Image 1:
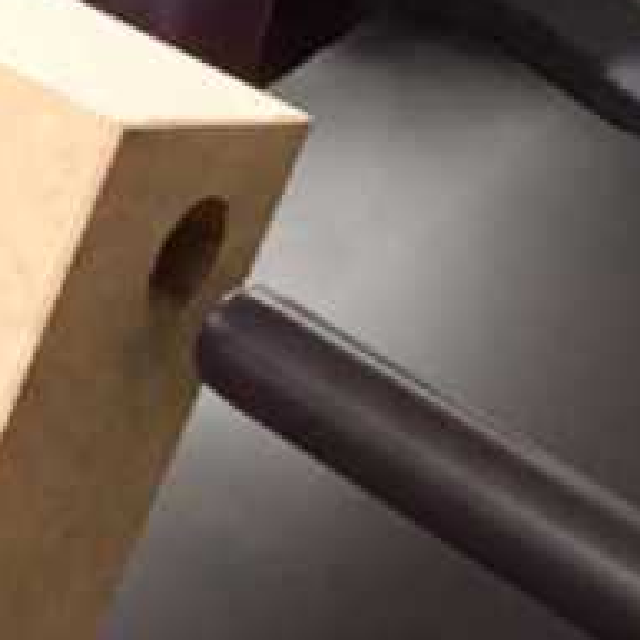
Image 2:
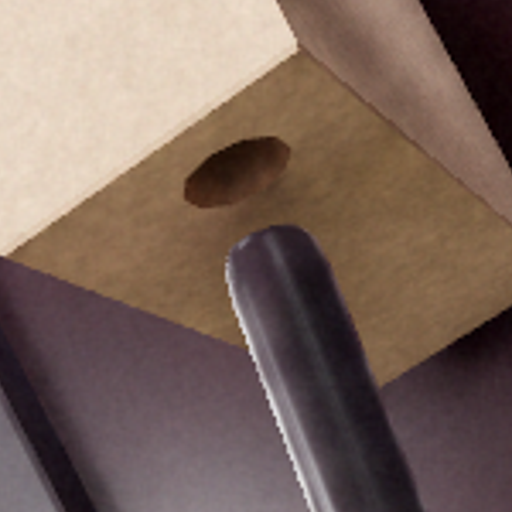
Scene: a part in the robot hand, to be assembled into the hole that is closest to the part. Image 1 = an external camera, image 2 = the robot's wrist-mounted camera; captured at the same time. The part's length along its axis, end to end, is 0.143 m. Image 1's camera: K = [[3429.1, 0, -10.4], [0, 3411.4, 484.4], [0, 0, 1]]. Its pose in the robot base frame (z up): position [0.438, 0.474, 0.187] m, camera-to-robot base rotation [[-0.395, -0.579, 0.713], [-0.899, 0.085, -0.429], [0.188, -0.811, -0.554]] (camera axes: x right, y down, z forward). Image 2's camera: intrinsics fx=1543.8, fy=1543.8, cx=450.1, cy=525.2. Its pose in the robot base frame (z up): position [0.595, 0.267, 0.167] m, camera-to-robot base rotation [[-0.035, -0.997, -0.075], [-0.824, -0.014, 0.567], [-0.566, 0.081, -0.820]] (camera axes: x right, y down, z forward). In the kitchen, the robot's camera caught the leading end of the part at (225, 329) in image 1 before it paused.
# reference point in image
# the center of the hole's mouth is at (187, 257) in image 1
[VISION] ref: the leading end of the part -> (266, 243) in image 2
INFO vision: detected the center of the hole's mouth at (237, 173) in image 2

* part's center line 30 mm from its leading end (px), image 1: (567, 544)
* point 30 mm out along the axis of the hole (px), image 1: (549, 449)
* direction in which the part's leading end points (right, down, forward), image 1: [-0.72, -0.50, 0.48]
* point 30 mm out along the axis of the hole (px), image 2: (391, 481)
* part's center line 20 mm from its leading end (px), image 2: (348, 456)
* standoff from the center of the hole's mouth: 5.4 mm
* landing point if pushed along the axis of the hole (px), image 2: (240, 191)
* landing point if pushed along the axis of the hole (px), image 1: (163, 296)
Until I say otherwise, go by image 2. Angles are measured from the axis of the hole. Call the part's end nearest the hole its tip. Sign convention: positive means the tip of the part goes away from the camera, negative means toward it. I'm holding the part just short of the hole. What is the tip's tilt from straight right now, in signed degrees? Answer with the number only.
-3.6
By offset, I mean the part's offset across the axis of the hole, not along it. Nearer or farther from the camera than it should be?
farther
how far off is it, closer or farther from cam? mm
farther, 3.2 mm
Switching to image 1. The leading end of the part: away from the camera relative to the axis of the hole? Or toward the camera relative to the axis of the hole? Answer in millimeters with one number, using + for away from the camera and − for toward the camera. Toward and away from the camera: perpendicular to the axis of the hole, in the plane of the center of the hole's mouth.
-0.6
